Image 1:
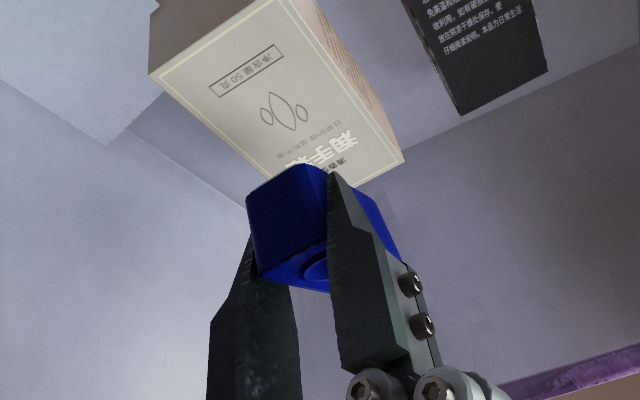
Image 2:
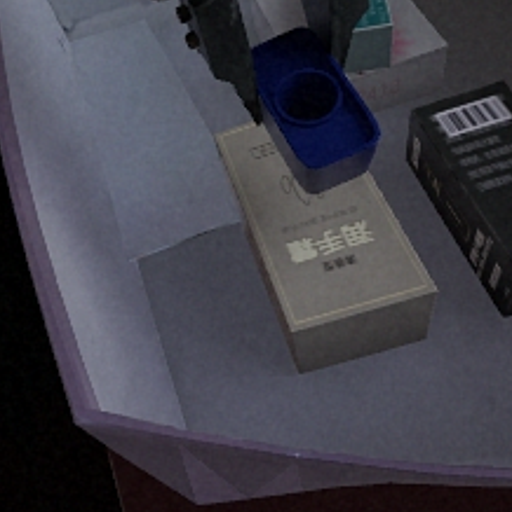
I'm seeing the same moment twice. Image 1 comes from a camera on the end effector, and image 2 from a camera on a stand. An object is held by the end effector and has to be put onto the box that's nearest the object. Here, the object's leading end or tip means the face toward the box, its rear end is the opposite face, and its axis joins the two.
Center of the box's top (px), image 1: (295, 125)
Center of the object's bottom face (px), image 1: (314, 198)
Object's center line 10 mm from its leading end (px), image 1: (324, 226)
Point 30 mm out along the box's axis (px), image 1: (310, 187)
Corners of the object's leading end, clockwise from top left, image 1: (236, 196), (301, 154), (379, 199), (324, 231)
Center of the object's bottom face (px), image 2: (306, 130)
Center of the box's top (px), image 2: (309, 200)
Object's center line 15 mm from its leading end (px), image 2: (306, 108)
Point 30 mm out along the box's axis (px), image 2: (305, 154)
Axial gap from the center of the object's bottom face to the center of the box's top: 38.1 mm
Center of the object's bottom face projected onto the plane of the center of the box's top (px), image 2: (311, 191)
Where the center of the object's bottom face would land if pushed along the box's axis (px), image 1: (295, 116)
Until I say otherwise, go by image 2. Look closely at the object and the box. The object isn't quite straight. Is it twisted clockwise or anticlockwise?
anticlockwise
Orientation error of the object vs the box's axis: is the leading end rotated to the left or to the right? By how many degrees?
Left, 3°
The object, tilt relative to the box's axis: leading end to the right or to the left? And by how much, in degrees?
Left, 3°
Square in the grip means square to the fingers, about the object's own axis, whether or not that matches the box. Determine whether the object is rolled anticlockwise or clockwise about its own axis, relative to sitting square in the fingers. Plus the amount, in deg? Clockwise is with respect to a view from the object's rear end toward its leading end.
0°
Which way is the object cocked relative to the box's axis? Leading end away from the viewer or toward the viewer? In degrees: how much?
Away, 11°
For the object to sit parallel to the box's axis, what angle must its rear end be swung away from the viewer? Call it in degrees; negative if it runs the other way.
+11
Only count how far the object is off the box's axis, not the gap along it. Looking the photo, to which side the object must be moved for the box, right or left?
Left
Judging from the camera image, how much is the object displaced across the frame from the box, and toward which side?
0.9 mm toward the right
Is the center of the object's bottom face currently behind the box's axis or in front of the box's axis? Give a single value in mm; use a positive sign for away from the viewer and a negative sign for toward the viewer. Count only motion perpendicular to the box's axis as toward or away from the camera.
+4.3
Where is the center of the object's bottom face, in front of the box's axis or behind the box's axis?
Behind
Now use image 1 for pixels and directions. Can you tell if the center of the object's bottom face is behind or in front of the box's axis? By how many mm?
In front, 4.3 mm
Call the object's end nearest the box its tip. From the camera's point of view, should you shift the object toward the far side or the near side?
The far side
